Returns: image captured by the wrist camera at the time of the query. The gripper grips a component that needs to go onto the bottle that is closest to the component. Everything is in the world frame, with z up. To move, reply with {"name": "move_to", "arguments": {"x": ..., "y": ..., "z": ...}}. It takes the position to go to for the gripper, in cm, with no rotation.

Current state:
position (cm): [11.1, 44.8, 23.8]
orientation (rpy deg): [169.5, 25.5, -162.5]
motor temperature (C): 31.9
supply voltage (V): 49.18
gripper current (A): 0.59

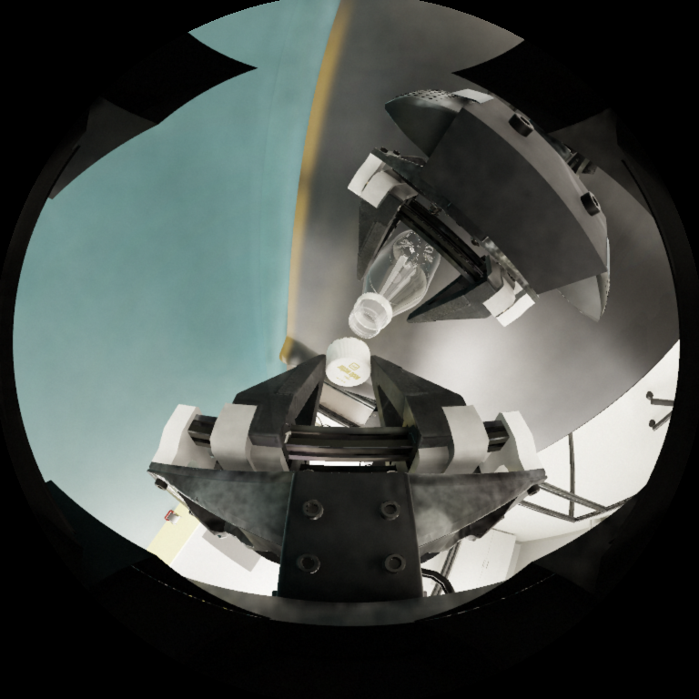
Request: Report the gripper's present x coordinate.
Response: 11.1 cm
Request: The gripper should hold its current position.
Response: {"name": "move_to", "arguments": {"x": 11.1, "y": 44.8, "z": 23.8}}
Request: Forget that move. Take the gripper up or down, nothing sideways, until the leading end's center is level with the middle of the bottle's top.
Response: {"name": "move_to", "arguments": {"x": 11.1, "y": 44.8, "z": 21.3}}
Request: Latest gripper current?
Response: 0.59 A
